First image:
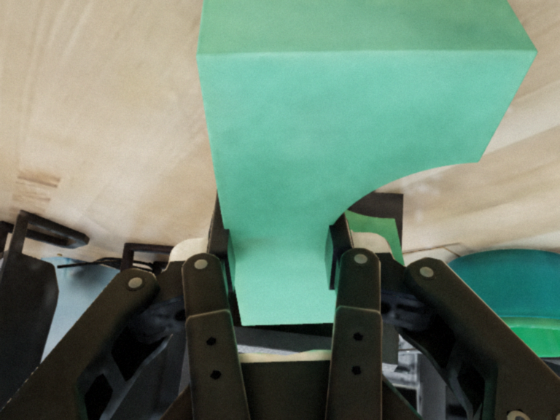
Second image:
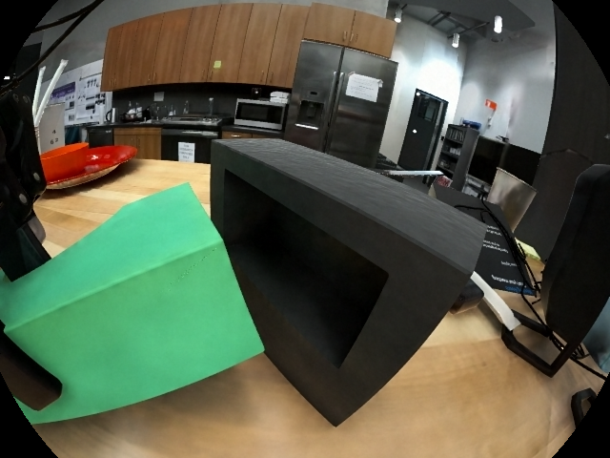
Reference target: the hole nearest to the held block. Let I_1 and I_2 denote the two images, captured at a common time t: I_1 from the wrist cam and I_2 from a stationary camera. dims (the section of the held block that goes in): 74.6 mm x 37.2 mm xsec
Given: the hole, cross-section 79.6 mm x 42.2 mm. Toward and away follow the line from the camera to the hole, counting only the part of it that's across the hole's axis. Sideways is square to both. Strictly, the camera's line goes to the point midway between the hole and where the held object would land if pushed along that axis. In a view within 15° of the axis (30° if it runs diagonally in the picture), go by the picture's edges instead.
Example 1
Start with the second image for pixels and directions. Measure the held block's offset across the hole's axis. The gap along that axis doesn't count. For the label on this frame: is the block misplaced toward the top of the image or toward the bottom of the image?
Top
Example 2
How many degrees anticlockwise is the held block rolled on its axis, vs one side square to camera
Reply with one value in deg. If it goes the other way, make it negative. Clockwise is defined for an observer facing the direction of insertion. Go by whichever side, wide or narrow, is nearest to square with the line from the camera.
-26
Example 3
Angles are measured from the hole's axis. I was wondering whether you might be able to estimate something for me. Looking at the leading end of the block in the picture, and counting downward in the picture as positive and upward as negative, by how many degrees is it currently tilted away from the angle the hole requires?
-5°
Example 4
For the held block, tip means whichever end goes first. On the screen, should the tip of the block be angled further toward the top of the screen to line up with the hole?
No
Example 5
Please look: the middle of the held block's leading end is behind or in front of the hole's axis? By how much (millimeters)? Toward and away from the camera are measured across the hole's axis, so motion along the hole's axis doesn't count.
12 mm behind
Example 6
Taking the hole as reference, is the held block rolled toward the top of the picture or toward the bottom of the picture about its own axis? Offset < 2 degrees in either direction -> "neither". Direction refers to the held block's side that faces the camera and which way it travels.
Up
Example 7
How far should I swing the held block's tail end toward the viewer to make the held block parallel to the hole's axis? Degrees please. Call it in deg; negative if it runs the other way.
15
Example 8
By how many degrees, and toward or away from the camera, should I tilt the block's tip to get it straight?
15 degrees, away from the camera.
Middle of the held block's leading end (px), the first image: [314, 289]
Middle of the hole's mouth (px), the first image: [289, 293]
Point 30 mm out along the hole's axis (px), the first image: [280, 278]
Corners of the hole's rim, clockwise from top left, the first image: [228, 251], [365, 262], [360, 340], [214, 323]
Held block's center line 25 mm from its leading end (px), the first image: [318, 265]
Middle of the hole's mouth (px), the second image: [270, 256]
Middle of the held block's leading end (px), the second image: [213, 245]
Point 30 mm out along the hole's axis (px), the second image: [188, 284]
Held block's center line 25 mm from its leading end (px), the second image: [151, 269]
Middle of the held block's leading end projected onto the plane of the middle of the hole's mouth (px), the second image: [248, 235]
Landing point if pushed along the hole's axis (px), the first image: [317, 296]
